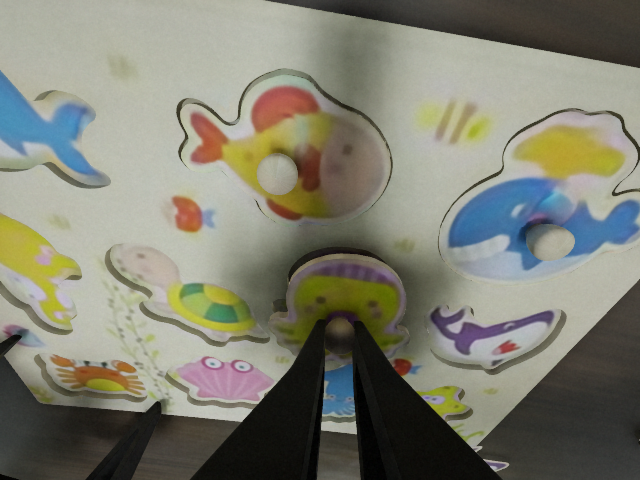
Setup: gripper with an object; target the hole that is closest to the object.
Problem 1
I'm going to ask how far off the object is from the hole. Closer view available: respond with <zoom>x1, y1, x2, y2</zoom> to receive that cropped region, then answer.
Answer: <zoom>210, 140, 460, 390</zoom>
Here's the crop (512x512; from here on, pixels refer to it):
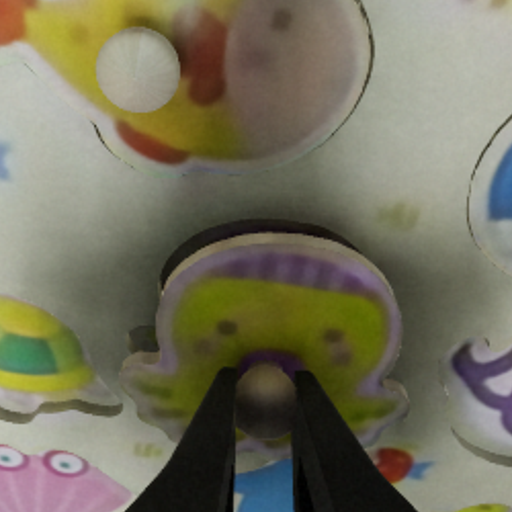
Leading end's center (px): (268, 360)
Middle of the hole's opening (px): (262, 333)
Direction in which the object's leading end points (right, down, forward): [0.04, -0.47, 0.88]
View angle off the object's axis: 44°
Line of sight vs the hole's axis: 45°
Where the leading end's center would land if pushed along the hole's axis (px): (266, 317)

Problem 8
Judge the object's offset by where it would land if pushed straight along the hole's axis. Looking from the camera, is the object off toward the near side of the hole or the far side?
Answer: Near side

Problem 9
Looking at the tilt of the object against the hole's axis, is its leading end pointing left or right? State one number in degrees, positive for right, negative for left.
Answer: 1

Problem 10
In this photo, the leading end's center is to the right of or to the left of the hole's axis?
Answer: Right

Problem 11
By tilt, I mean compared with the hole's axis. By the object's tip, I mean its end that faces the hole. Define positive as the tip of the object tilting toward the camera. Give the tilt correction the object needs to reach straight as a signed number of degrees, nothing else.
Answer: 3
